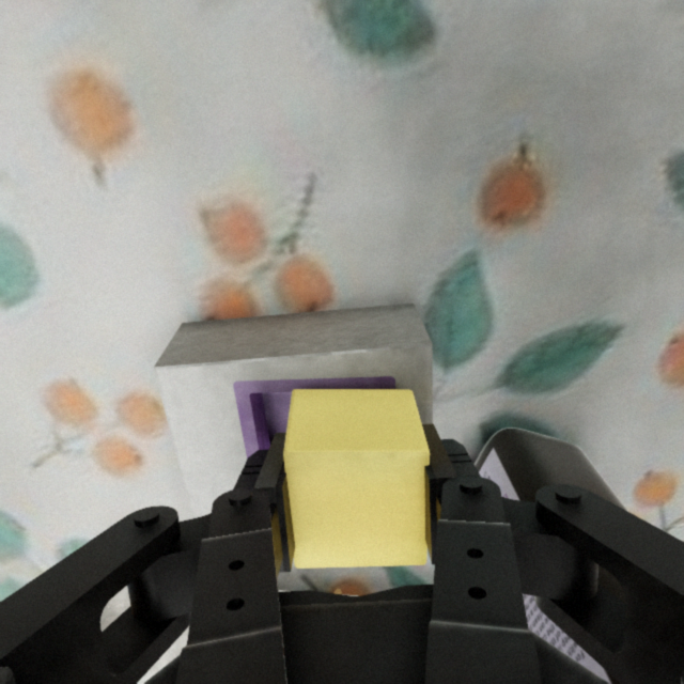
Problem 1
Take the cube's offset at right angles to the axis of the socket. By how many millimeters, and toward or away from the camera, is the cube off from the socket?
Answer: 3.4 mm toward the camera.
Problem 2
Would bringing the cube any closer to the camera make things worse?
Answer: Yes
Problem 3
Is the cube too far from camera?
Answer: No
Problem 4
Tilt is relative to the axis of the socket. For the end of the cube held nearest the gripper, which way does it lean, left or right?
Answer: left
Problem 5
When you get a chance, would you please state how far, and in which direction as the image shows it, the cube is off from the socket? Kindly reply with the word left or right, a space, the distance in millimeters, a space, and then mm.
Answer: right 10.6 mm
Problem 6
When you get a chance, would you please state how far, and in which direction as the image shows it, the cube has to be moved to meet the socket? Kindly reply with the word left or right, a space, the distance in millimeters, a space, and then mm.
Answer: left 10.6 mm
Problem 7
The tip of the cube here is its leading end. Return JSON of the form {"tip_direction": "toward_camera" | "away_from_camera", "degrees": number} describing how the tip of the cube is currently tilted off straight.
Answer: {"tip_direction": "away_from_camera", "degrees": 4}
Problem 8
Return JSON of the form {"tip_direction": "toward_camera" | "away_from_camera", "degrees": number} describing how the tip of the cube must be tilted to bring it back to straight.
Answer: {"tip_direction": "toward_camera", "degrees": 4}
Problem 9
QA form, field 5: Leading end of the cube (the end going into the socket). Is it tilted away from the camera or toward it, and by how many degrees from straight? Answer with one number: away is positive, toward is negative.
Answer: 4°
